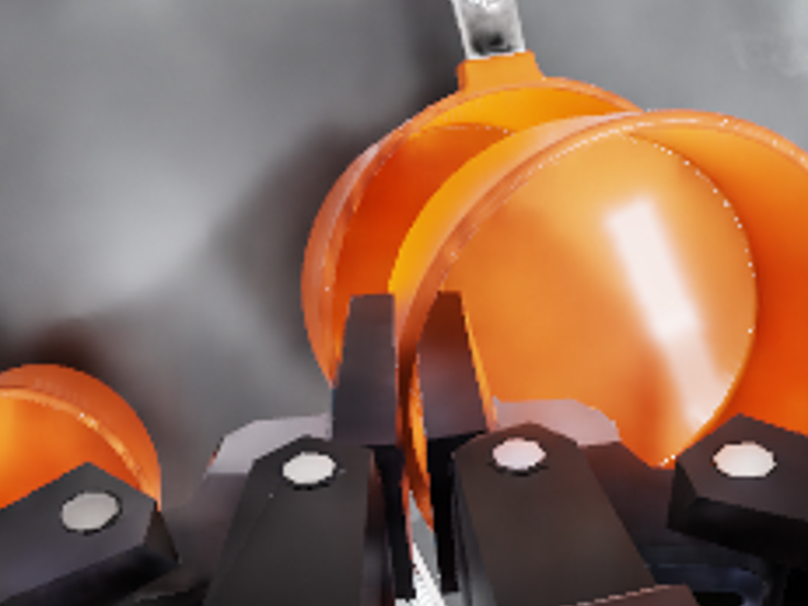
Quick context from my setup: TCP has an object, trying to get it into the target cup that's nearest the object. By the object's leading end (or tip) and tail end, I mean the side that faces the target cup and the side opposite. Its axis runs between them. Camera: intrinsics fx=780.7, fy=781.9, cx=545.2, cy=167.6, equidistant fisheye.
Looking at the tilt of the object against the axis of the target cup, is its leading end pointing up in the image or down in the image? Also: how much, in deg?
10.3° up
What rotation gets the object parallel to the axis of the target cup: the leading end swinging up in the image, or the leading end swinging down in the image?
down
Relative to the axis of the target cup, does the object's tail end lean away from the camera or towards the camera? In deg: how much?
5.5° towards
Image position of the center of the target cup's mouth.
(551, 305)
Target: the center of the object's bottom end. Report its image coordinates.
(588, 322)
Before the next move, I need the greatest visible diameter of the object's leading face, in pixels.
400
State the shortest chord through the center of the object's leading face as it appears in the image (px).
362
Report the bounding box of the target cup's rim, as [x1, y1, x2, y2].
[336, 88, 725, 513]
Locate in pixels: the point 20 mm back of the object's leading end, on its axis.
(633, 357)
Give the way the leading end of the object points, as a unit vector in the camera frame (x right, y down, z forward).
[-0.28, -0.09, 0.96]
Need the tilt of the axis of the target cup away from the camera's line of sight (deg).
25.8
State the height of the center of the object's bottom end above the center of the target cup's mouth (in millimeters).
17.0
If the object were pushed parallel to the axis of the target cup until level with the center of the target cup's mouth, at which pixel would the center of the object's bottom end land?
(547, 311)
